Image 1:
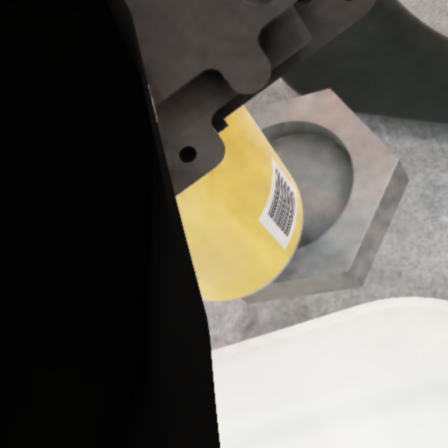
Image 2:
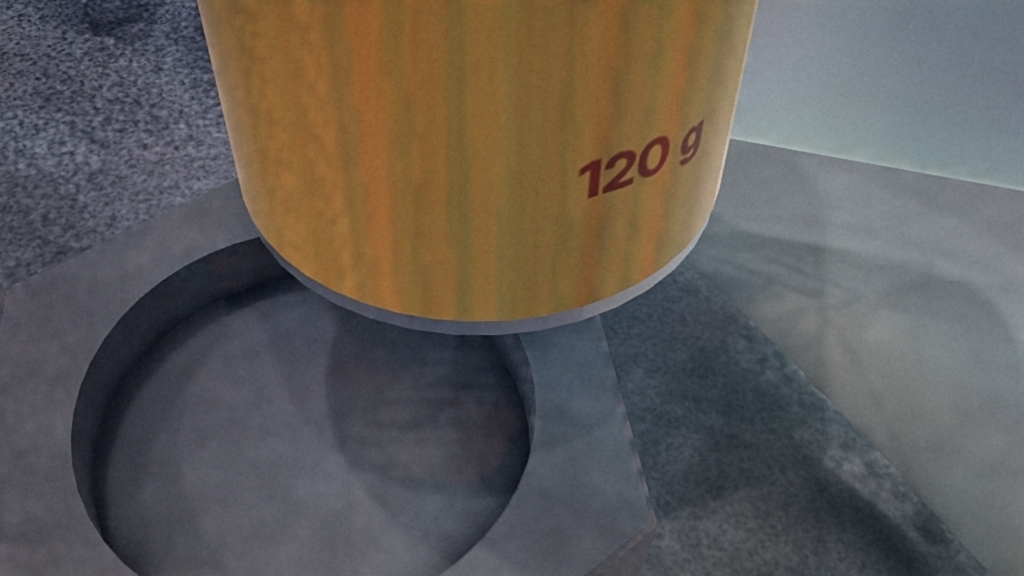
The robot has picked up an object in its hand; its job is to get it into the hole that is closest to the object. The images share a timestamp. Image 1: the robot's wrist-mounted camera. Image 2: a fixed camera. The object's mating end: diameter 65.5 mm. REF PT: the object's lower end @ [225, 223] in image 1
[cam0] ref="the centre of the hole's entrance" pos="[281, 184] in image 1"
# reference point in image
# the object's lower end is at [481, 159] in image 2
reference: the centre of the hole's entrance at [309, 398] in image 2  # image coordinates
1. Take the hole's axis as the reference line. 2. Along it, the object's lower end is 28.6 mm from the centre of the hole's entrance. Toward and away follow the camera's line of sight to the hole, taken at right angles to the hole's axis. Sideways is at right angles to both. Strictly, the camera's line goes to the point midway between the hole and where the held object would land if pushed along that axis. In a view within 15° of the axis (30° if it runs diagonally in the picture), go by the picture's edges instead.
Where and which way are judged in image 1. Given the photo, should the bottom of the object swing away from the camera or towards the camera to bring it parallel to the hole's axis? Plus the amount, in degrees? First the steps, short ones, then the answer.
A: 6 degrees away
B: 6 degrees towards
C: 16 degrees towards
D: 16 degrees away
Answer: Bottom at [225, 223]
30 mm back along its center line: [197, 195]
If it were straight, that would be at [192, 191]
The difference has a component of 6.1 px towards the camera
At about 2.1 px/mm, that's 6.1 / 2.1 = 2.9 mm
Its rear end leans asin(2.9 / 30) = 6° that way, so its bottom points away from the camera
=> B
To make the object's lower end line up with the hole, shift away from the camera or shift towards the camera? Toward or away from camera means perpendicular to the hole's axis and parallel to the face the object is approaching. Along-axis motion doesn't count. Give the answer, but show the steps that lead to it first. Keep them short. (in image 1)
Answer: Image 1: bottom at [225, 223], hole at [281, 184]
Image 2: bottom at [481, 159], hole at [309, 398]
Let g be the gap along the axis, d the offset away from image 1's camera, and s the offset to the right in image 1
s ≈ -28.9 mm
In image 1 it looks 1.9 mm out along the axis: 0.56 g + 0.83 d + 0.07 s = 1.9
In image 2 it looks 28.3 mm out along the axis: 0.55 g - 0.84 d - 0.01 s = 28.3
Solving: g = 28.6 mm, d = -14.6 mm
=> Away
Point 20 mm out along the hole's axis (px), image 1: [264, 163]
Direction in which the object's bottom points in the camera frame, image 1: [0.37, 0.42, 0.83]
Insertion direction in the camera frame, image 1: [0.44, 0.46, 0.77]
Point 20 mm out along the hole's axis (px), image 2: [295, 317]
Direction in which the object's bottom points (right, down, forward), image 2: [-0.01, 0.69, 0.72]
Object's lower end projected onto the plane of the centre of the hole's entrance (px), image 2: [475, 287]
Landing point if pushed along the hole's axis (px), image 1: [253, 248]
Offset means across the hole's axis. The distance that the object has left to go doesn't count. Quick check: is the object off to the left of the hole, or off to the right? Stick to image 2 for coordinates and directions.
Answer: It's off to the right.
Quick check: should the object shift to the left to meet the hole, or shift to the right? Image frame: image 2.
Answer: It should shift to the left.
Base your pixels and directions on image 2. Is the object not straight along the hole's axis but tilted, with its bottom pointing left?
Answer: No
